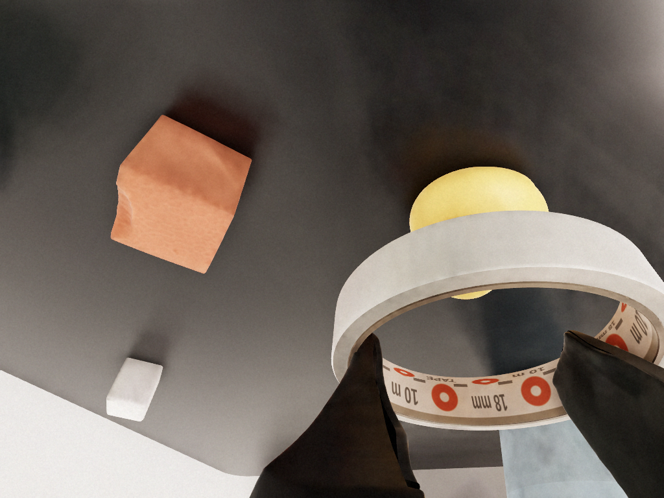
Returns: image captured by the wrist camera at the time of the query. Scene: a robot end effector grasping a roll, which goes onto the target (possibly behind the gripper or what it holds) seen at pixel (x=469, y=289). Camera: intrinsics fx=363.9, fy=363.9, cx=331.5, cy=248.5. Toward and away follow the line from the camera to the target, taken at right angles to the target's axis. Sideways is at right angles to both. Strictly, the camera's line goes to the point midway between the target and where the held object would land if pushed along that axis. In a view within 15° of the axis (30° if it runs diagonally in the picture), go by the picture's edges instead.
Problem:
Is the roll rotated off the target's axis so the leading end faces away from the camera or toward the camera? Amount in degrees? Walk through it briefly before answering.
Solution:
If it were straight, the roll would be seen about 58° from end-on
It's seen about 57° from end-on
Its rear end leans 58 - 57 = 1° toward the camera, so its leading end points away from the camera
Answer: Away, 1°

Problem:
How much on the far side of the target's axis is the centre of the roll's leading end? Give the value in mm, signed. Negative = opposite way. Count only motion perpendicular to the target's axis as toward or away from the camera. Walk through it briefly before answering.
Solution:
Leading end at (477, 319), target at (469, 289)
Gap along the axis ≈ 9.3 mm
Pushed straight on, it lands at (471, 295)
Its miss has a component of 6.7 px away from the camera
Scale that way ≈ 1.83 px/mm
Offset = 6.7 / 1.83 = 3.7 mm
Answer: 3.7
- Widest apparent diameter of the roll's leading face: 316 px
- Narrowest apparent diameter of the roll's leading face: 173 px
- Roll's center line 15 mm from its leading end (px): (487, 363)
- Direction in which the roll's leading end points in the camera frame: [0.08, -0.70, 0.71]
